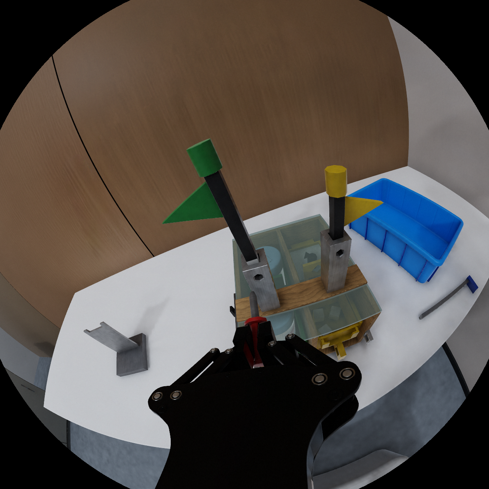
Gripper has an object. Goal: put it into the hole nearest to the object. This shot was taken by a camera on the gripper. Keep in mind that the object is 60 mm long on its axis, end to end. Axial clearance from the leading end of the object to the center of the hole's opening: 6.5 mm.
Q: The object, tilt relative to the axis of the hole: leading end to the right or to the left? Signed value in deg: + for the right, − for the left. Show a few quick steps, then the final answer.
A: Leading end at (252, 291)
50 mm back along its center line: (259, 351)
If it were straight, that would be at (260, 350)
The difference has a component of 0.7 px to the left
At about 1.51 px/mm, that's 0.7 / 1.51 = 0.5 mm
Its rear end leans asin(0.5 / 50) = 1° that way, so its leading end points to the right
=> 1
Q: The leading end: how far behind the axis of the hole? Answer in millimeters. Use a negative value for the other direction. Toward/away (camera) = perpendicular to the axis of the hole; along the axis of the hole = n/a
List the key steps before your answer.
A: Leading end at (252, 291), hole at (258, 277)
Gap along the axis ≈ 6.5 mm
Pushed straight in, it lands at (251, 285)
Its miss has a component of 6.6 px away from the viewer
Scale that way ≈ 0.76 px/mm
Offset = 6.6 / 0.76 = 8.7 mm
=> 8.7
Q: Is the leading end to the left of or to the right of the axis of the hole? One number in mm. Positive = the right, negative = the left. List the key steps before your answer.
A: Leading end at (252, 291), hole at (258, 277)
Gap along the axis ≈ 6.5 mm
Pushed straight in, it lands at (251, 285)
Its miss has a component of 8.4 px to the left
Scale that way ≈ 1.23 px/mm
Offset = 8.4 / 1.23 = 6.8 mm
=> -6.8
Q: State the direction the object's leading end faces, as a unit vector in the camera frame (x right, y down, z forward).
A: [-0.08, -0.64, 0.76]
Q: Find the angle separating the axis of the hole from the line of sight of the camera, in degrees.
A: 50 degrees
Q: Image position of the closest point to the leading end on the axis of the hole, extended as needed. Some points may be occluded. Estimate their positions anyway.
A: (259, 284)
